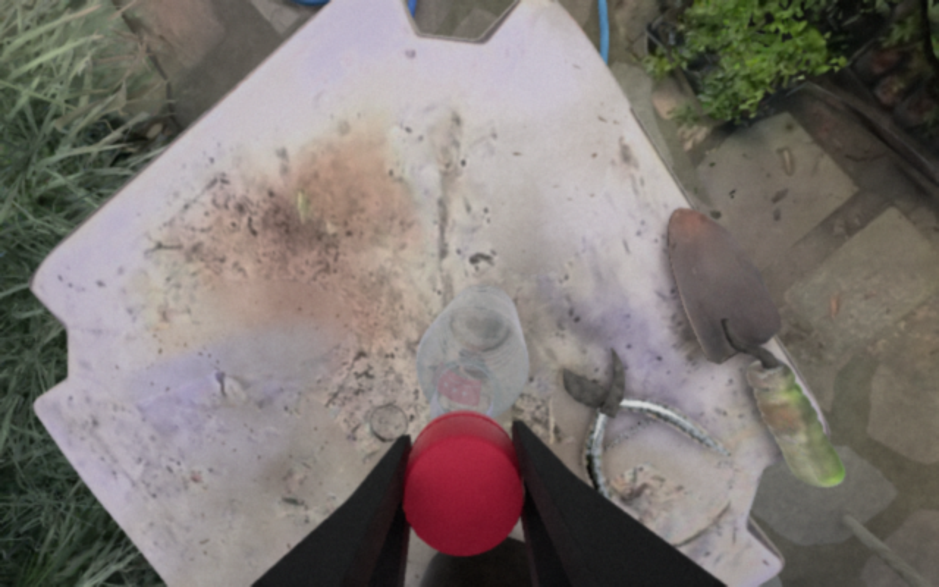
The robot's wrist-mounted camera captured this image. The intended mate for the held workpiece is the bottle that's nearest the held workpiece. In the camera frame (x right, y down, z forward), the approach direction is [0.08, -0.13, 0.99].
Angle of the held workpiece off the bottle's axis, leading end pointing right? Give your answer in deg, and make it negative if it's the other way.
-5
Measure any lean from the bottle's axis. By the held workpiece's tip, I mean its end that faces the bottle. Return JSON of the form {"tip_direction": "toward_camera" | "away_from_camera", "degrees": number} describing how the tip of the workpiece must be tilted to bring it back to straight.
{"tip_direction": "toward_camera", "degrees": 7}
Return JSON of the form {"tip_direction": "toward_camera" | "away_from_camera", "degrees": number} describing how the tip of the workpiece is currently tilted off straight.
{"tip_direction": "away_from_camera", "degrees": 7}
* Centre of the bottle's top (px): (460, 410)
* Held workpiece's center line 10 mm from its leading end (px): (463, 480)
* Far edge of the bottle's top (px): (455, 439)
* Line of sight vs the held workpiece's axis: 27°
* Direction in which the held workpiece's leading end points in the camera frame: [-0.02, -0.02, 1.00]
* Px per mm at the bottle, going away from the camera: 2.4
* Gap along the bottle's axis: 33.9 mm
